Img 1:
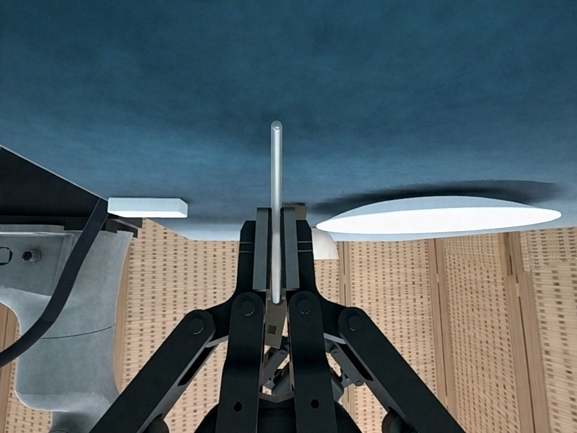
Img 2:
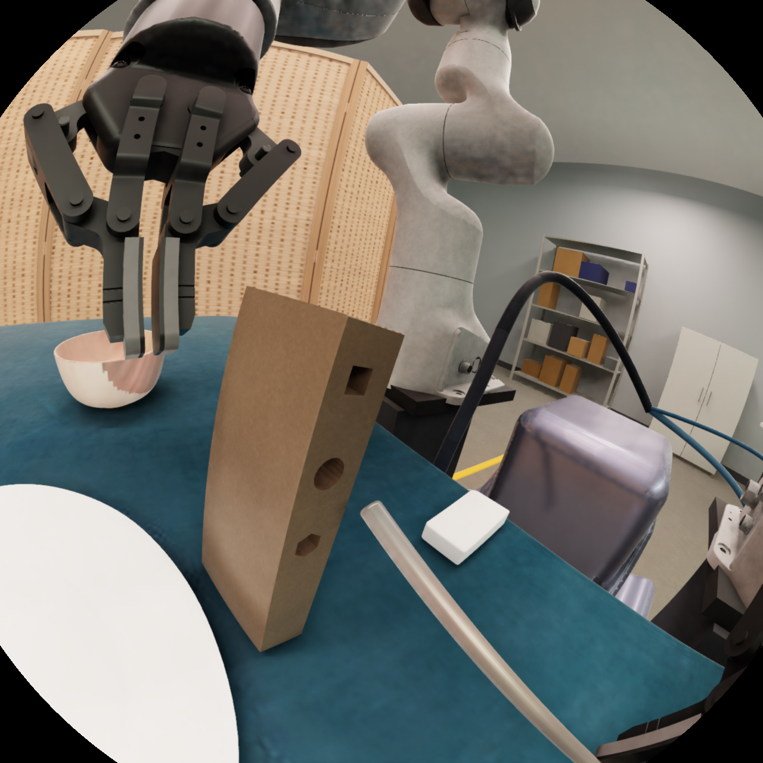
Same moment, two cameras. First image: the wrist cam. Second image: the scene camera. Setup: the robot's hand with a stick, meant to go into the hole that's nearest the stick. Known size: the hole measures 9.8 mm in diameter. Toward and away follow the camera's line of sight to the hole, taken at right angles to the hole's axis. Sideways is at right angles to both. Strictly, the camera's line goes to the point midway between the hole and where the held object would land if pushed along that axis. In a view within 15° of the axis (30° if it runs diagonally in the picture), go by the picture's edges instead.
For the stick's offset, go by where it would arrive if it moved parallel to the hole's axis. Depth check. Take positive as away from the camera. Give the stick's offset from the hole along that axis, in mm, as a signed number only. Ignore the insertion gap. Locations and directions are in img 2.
+2.4

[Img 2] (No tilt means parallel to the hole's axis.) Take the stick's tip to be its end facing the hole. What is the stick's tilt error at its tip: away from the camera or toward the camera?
The tip is off by 19° toward the camera.

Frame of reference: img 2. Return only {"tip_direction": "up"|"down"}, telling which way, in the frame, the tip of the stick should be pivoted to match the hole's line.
{"tip_direction": "down"}

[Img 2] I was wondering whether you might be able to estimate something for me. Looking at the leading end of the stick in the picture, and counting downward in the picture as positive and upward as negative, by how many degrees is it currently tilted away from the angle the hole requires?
-18°

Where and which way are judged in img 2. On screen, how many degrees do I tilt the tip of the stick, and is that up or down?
18°, down
